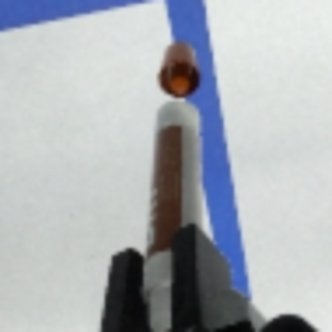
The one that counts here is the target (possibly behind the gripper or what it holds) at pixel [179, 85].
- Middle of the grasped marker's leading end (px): (177, 118)
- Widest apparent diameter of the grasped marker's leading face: 44 px
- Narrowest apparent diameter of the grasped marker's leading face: 37 px
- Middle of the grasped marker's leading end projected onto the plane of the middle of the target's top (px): (178, 81)

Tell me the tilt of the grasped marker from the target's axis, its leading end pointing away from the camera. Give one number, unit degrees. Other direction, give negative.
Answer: +1
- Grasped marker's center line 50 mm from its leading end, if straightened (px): (176, 201)

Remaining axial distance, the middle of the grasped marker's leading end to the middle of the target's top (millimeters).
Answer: Can't tell exactly at this size: about 20 to 46 mm. A closer look would settle it.
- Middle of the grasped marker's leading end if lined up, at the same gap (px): (178, 122)
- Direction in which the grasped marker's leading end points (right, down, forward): [0.05, -0.65, 0.76]
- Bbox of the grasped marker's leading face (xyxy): [156, 99, 200, 136]
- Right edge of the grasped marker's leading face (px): (200, 118)
